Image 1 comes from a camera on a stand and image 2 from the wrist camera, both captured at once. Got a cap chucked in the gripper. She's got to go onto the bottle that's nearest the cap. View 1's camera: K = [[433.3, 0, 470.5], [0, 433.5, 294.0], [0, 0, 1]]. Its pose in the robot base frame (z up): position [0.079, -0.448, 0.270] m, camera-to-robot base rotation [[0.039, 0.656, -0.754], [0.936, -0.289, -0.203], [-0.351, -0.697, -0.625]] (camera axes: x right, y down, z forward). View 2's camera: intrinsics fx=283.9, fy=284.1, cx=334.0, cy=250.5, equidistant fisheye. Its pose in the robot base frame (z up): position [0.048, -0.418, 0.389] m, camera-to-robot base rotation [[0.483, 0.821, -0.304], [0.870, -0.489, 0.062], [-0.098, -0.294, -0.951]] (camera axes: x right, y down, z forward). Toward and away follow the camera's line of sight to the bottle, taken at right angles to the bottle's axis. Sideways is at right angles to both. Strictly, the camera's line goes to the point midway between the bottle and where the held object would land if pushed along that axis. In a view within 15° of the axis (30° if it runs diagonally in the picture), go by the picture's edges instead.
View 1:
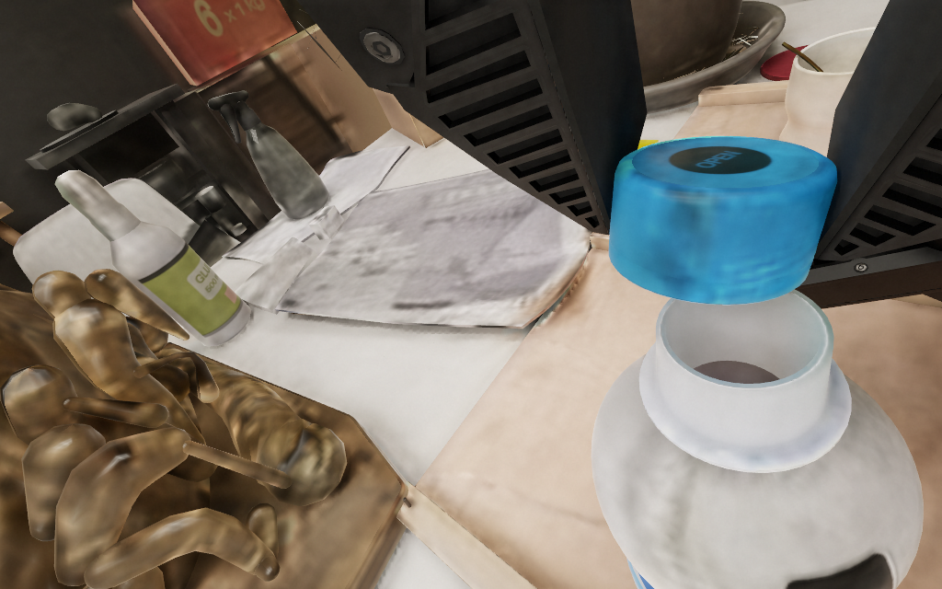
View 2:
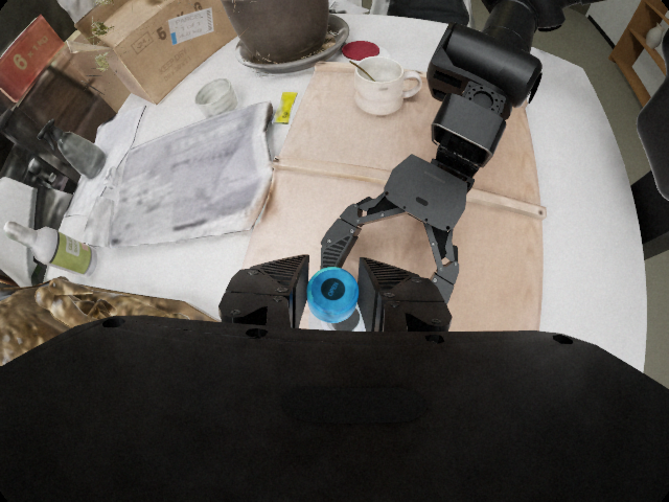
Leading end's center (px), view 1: (700, 255)
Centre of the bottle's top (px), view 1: (736, 328)
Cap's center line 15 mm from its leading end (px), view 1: (715, 172)
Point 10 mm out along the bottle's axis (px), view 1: (739, 285)
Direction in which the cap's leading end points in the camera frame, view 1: [0.12, 0.83, 0.54]
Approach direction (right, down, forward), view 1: [0.35, 0.70, 0.63]
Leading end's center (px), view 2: (332, 299)
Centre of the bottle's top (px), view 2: (343, 316)
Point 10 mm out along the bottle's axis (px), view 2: (341, 315)
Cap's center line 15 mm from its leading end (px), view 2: (332, 290)
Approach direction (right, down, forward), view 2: [0.10, 0.29, 0.95]
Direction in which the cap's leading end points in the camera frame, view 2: [-0.04, 0.52, 0.85]
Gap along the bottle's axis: 7 mm
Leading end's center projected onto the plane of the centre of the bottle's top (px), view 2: (333, 301)
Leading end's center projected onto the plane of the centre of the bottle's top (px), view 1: (700, 283)
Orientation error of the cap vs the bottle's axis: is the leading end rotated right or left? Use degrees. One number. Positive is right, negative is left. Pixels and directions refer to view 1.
-9
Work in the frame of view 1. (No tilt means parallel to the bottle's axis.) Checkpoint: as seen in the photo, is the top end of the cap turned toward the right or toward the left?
right
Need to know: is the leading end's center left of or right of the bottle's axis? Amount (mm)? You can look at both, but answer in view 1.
Left, 6 mm
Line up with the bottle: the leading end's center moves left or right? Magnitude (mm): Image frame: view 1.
Right, 6 mm
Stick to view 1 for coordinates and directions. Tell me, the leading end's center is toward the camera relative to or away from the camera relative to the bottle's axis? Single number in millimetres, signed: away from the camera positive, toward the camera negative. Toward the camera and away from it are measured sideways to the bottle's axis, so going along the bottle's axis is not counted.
11
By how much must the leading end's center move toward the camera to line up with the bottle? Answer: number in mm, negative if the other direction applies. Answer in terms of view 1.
11
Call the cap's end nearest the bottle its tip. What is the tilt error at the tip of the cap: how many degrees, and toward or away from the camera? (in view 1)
13° toward the camera
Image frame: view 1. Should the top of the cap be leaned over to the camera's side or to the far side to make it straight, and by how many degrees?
To the camera's side, 13 degrees.
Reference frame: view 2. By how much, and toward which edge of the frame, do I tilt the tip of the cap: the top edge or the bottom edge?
14° toward the top edge
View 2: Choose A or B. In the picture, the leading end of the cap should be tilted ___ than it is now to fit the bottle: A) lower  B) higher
B
